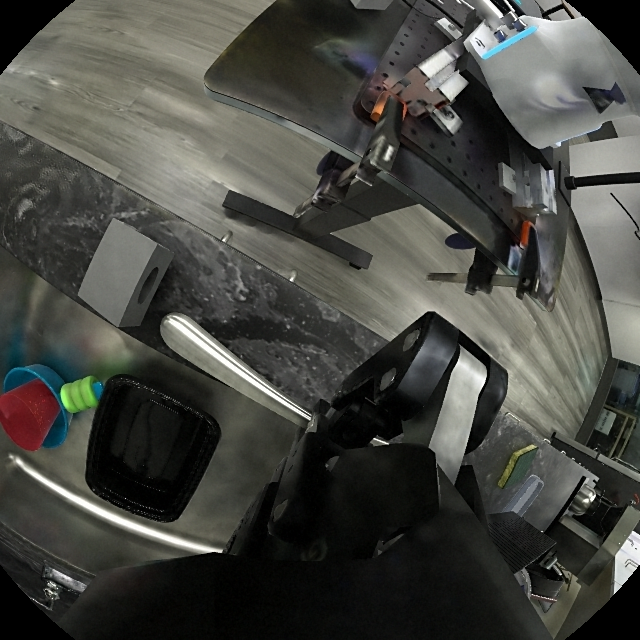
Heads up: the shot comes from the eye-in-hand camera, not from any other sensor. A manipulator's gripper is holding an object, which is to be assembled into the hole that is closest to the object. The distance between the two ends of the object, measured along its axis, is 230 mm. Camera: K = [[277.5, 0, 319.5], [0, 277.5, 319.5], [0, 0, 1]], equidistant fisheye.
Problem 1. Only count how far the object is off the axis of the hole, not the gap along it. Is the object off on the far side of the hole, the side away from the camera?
Yes
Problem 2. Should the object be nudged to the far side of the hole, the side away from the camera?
No
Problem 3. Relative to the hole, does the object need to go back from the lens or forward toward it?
Forward toward the lens, 11.6 mm.
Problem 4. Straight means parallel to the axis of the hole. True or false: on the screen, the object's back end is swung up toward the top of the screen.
False
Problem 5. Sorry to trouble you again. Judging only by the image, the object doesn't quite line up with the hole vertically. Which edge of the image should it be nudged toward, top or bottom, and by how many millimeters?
Top, 10.8 mm
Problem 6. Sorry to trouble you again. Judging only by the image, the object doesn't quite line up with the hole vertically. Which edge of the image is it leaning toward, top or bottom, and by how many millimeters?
Bottom, 10.8 mm
